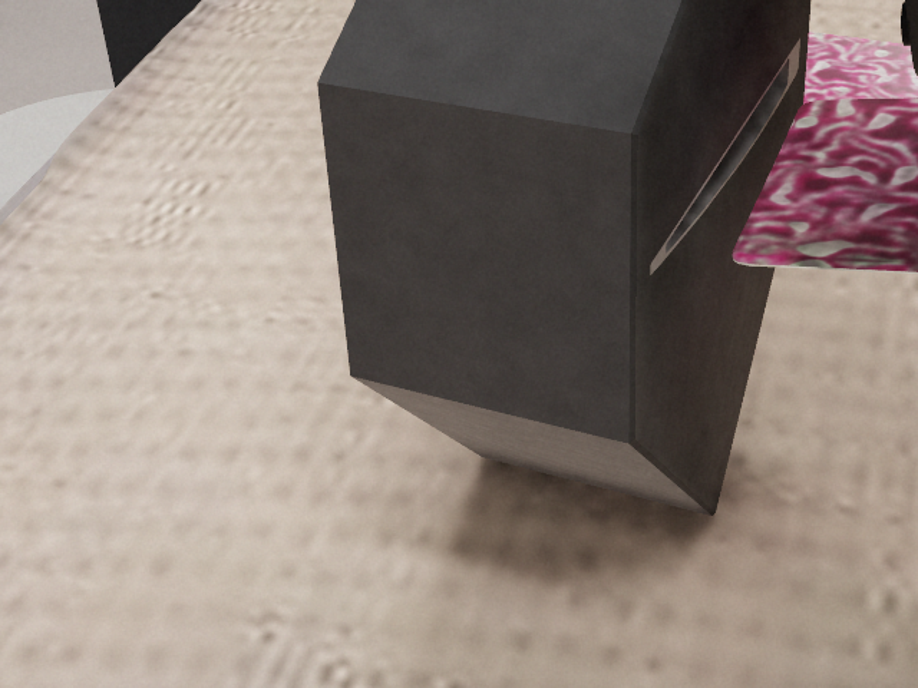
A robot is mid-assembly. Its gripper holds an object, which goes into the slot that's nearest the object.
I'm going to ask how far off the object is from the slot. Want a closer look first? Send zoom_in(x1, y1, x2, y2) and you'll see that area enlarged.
zoom_in(508, 0, 918, 410)
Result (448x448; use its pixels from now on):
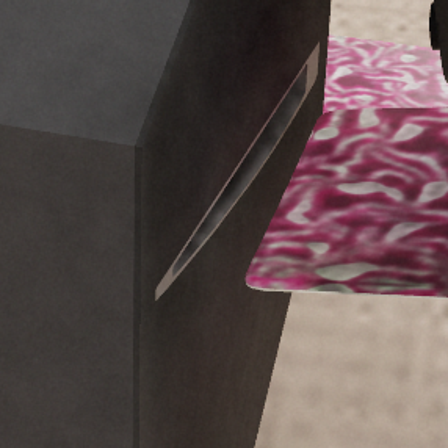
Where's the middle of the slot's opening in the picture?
(245, 174)
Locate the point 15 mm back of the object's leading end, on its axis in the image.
(386, 195)
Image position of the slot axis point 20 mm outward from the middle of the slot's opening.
(377, 196)
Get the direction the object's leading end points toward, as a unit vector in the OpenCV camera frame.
[-0.92, -0.07, 0.38]
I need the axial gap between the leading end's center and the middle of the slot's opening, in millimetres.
6 mm
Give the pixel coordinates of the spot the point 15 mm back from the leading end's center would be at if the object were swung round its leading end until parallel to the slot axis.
(383, 209)
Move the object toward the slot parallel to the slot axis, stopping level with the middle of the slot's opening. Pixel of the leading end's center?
(245, 186)
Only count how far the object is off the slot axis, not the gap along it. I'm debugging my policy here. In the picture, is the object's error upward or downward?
Downward
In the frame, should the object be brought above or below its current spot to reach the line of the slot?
Above
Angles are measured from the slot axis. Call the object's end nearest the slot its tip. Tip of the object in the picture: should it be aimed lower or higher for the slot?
higher
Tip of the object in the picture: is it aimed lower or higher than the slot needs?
lower
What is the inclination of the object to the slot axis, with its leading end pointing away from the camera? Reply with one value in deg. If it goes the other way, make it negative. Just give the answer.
-1
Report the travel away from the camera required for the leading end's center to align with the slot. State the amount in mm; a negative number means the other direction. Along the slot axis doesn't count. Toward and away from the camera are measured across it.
-1
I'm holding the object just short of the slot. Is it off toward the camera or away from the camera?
It's off away from the camera.
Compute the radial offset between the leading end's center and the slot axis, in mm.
2 mm
